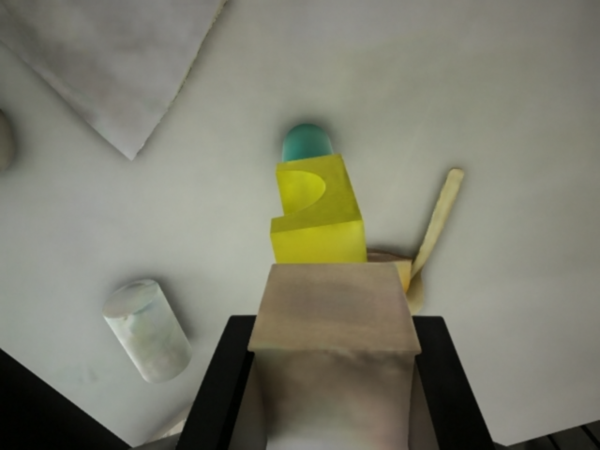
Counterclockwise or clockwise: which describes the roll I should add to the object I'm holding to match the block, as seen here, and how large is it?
Counterclockwise, 6°.
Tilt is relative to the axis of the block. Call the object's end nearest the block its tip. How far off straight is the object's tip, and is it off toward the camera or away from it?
6°, away from the camera
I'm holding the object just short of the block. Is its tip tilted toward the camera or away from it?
Away from the camera.
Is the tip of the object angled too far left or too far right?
Too far right
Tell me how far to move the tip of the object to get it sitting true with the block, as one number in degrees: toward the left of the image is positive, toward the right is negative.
5°
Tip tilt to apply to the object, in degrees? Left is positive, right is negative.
+5°
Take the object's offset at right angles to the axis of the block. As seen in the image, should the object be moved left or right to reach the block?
Left
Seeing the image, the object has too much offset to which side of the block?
The right
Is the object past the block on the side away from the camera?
No
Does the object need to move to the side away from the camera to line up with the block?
Yes
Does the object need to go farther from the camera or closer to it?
Farther from the camera, by 9 mm.
